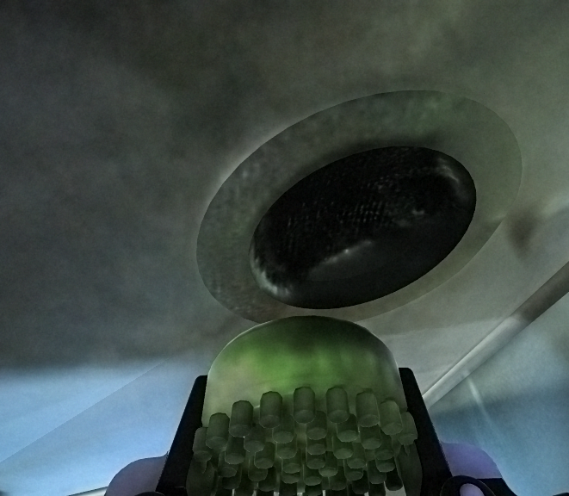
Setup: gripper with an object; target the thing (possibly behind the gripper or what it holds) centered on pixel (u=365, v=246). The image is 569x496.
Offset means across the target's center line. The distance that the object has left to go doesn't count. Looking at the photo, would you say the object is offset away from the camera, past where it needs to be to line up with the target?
Yes
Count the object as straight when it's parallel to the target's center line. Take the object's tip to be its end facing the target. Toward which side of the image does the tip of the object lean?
Right
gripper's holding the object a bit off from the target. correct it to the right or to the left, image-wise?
to the right
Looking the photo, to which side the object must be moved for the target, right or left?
Right
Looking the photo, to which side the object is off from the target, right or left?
Left
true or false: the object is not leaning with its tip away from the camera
false
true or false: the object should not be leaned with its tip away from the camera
true
